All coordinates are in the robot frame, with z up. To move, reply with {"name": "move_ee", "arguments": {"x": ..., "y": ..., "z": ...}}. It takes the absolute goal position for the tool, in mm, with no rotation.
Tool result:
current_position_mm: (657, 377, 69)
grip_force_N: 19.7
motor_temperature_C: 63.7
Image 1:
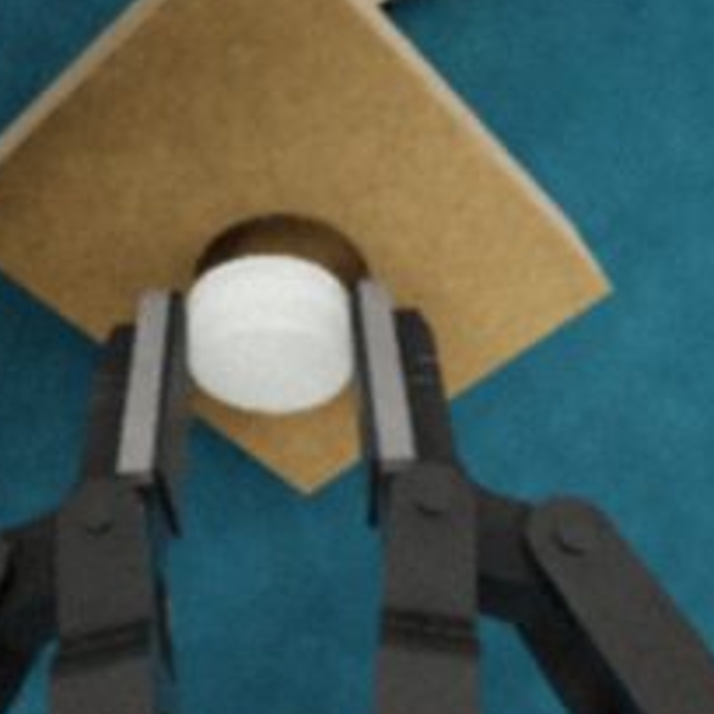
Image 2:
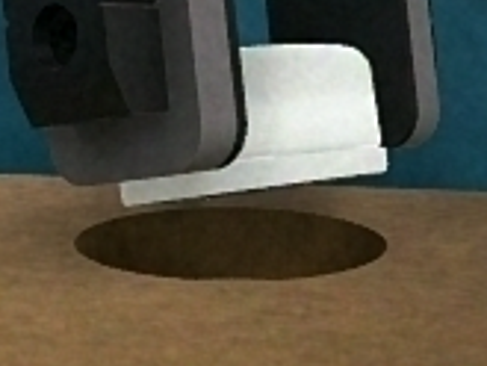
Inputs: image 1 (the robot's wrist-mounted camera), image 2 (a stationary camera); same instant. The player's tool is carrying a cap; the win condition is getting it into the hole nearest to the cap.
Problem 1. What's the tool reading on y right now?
377 mm
